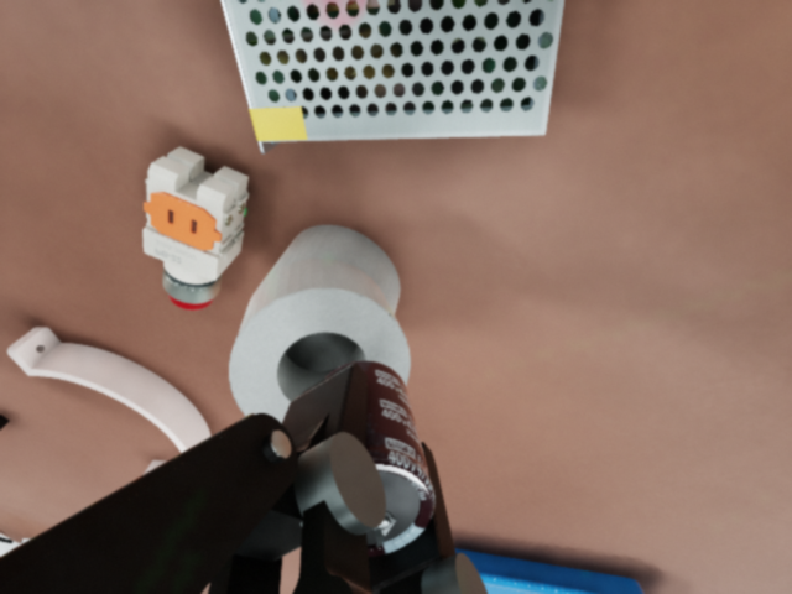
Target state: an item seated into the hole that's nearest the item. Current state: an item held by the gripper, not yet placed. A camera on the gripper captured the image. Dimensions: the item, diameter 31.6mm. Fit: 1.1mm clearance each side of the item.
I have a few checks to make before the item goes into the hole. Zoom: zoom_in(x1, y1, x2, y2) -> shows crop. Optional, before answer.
zoom_in(210, 280, 480, 550)
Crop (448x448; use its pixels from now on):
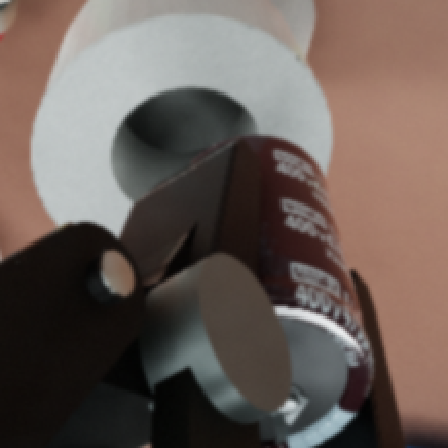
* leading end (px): [252, 198]
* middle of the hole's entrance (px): [188, 155]
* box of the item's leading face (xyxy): [175, 131, 327, 260]
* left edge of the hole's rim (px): [112, 169]
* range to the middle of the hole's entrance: 15.8 cm
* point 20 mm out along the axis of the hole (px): [192, 206]
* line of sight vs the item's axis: 34.6°
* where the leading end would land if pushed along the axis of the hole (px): [242, 157]
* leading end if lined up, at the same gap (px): [191, 197]
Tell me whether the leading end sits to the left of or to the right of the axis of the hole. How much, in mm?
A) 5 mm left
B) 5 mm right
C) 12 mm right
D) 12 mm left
C
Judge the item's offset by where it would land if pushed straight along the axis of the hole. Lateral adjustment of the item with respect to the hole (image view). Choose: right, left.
Left
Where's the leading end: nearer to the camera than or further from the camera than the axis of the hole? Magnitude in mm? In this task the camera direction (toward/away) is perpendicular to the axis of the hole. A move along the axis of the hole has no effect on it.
further, 3 mm
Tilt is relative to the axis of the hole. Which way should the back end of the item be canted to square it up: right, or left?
It should be canted right.
